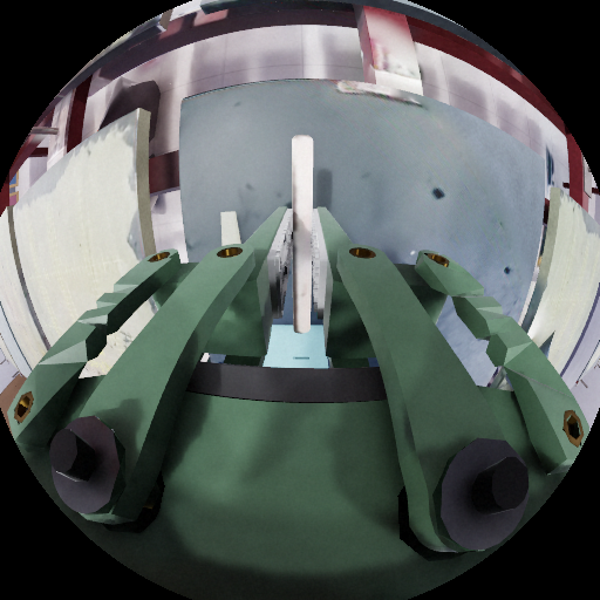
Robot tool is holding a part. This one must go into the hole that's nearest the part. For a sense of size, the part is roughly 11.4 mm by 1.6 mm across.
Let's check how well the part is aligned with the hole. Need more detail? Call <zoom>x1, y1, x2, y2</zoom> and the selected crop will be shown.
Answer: <zoom>260, 250, 380, 370</zoom>
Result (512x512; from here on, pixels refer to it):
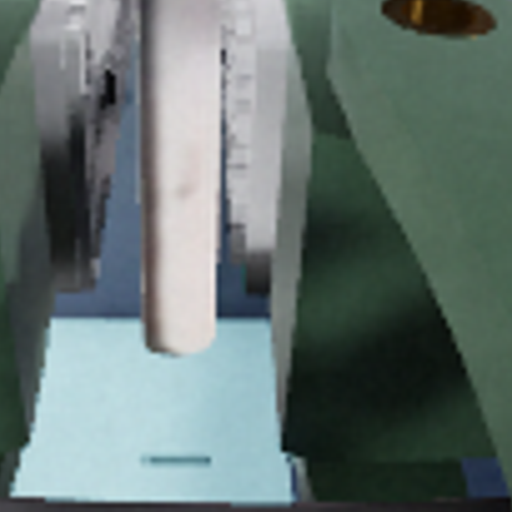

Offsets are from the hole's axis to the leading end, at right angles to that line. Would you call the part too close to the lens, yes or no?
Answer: Yes

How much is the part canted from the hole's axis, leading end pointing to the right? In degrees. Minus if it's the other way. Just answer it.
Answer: 0

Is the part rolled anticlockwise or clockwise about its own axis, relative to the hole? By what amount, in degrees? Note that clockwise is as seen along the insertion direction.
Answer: Can't tell exactly from this view: probably between 12 degrees clockwise and 17 degrees anticlockwise. I'd look again from closer, or from another side.
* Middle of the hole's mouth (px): (174, 460)
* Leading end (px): (178, 354)
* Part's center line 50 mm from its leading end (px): (179, 50)
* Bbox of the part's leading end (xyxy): [147, 349, 208, 359]
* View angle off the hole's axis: 50 degrees
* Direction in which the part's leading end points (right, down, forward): [0.00, 0.90, 0.43]
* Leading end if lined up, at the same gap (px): (174, 343)
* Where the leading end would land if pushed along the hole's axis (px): (178, 472)
